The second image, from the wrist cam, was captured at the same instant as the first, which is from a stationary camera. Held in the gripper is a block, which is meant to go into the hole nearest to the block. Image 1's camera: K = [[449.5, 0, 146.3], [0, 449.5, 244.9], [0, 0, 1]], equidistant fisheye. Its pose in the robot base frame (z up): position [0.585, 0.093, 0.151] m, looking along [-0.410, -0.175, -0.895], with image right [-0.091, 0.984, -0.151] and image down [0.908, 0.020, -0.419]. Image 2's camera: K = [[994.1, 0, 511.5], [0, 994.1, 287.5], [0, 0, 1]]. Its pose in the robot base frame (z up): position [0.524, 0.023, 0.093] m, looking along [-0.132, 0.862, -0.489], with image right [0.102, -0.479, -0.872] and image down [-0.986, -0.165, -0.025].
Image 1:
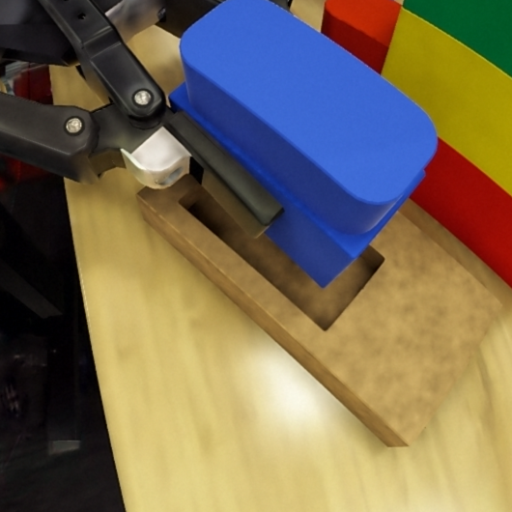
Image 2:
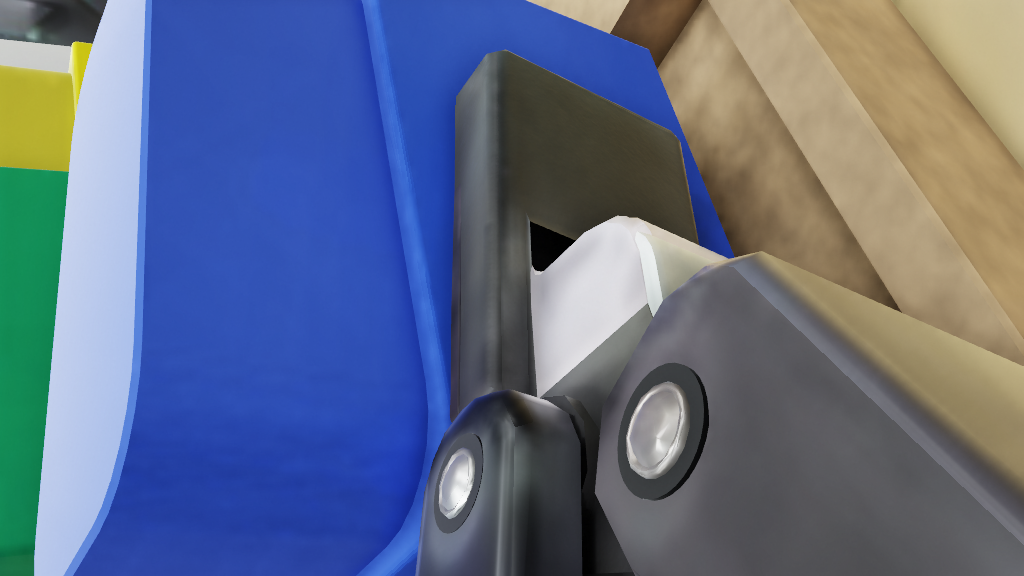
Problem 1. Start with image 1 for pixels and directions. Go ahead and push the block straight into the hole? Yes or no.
No. Tilt the block's back end 9 degrees further from the camera, pivoting on its leading end. Shift the block 2.5 mm to the right and 11.5 mm nearer to the camera. Then guide it straight in.
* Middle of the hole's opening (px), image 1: (281, 229)
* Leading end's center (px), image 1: (283, 188)
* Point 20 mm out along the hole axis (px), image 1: (289, 197)
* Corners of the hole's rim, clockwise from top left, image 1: (176, 201), (241, 144), (386, 258), (325, 332)
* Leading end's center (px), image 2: (640, 331)
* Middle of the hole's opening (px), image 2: (699, 230)
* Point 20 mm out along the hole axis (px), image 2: (549, 220)
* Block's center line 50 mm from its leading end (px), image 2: (195, 240)
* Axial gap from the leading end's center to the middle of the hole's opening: 6.3 mm
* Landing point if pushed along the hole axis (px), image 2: (684, 331)
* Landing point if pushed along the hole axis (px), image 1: (281, 198)
